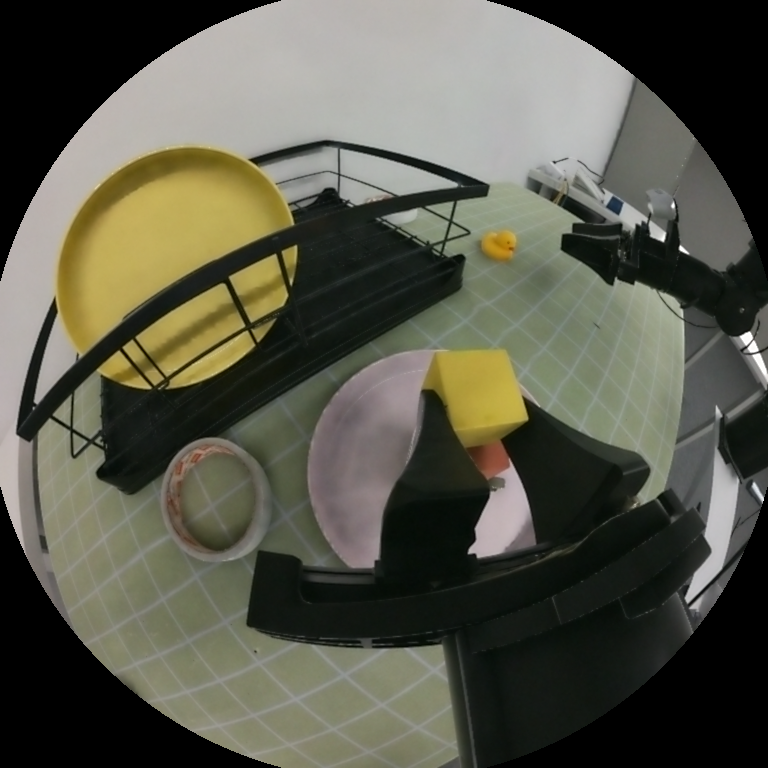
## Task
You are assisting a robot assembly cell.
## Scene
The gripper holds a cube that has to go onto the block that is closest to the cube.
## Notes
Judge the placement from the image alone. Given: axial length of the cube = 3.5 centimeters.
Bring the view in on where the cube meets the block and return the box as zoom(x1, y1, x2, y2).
zoom(360, 340, 570, 550)
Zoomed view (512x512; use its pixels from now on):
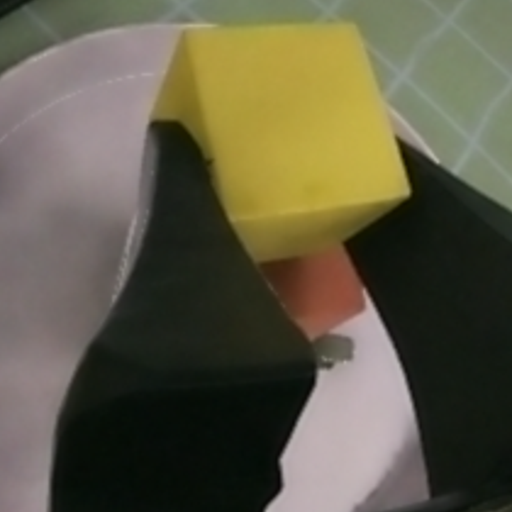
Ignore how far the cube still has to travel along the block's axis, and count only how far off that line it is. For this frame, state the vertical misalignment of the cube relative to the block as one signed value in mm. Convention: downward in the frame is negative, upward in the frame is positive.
+10.4 mm
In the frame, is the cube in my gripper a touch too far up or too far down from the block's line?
up
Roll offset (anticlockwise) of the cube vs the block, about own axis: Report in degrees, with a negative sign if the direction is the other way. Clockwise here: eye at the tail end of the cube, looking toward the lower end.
+5
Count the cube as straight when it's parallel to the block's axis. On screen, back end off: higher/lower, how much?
Lower, 3°
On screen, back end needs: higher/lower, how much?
Higher, 3°
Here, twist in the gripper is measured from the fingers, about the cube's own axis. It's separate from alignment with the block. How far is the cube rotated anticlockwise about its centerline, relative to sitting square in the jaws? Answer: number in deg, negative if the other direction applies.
+6
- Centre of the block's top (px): (282, 237)
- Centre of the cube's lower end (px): (239, 184)
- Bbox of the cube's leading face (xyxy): [147, 105, 330, 274]
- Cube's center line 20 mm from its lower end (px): (271, 145)
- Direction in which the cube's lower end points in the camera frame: [-0.05, 0.45, 0.89]
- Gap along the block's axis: 4.6 mm
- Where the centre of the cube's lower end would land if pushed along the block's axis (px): (233, 192)
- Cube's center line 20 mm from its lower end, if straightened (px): (269, 139)
